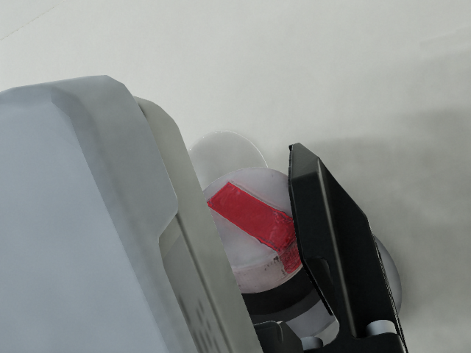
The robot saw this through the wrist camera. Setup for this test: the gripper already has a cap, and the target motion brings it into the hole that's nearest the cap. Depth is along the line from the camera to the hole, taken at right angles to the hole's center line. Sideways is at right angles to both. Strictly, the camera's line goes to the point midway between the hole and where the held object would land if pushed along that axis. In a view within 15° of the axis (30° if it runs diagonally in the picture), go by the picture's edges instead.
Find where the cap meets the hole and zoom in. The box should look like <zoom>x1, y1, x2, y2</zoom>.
<zoom>140, 143, 350, 353</zoom>
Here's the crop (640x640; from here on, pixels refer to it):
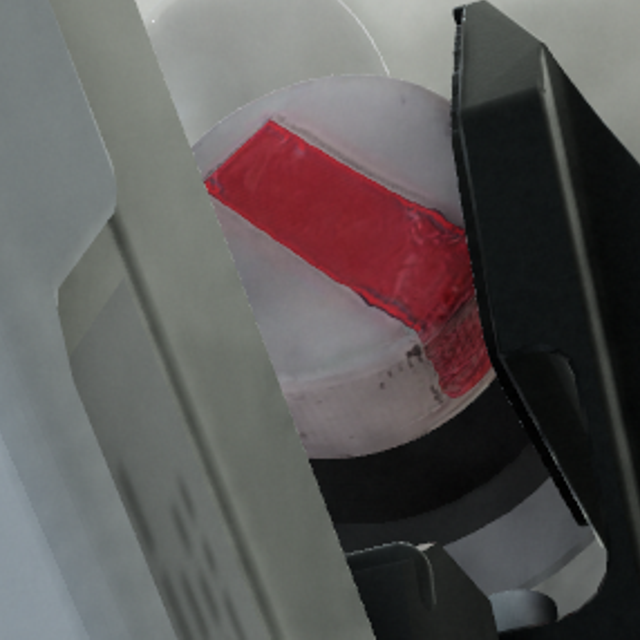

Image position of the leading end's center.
(352, 293)

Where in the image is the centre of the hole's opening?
(377, 344)

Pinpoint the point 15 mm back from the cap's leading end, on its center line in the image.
(311, 211)

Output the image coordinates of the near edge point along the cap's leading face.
(426, 434)

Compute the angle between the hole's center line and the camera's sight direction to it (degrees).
34.3°

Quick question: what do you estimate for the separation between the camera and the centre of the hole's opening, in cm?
17.1 cm

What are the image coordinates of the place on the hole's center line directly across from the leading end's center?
(358, 307)

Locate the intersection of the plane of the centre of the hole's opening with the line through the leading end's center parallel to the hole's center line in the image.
(371, 329)

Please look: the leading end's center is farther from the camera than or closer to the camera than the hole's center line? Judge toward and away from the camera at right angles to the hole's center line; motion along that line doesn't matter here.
Farther

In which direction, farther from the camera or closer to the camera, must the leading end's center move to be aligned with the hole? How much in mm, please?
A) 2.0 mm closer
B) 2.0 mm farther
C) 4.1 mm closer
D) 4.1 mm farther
A

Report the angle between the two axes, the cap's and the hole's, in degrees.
1.0°
